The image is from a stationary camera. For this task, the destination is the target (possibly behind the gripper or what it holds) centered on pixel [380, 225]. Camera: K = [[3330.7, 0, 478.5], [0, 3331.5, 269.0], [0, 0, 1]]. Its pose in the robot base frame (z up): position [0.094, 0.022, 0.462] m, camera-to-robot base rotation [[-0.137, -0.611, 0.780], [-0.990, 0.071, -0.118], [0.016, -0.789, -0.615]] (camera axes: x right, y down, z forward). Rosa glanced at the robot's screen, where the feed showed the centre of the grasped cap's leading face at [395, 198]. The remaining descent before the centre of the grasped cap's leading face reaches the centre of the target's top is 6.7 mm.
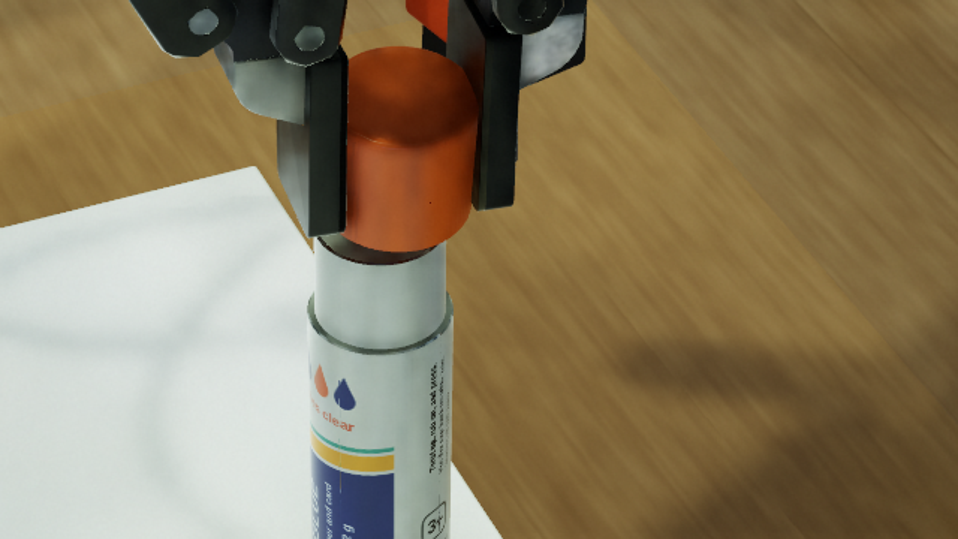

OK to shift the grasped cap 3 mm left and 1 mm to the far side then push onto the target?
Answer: No. Swing the grasped cap's tail end 2.8° left and 7.3° to the far side, pivoting on its lower end. Then make that move, and slide it straight on.

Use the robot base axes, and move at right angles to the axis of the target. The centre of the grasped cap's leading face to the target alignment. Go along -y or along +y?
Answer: +y

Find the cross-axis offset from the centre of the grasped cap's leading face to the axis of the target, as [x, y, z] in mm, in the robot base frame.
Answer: [1.4, 2.5, 0.0]

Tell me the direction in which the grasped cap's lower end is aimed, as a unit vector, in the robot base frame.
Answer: [0.13, 0.03, -0.99]

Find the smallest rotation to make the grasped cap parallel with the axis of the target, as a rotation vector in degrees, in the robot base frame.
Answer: [-2, 8, 0]
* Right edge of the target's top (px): [446, 225]
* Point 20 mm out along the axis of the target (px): [379, 134]
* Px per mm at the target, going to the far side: 3.4
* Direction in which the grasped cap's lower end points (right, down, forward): [-0.07, 0.70, 0.71]
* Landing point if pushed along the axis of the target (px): [395, 228]
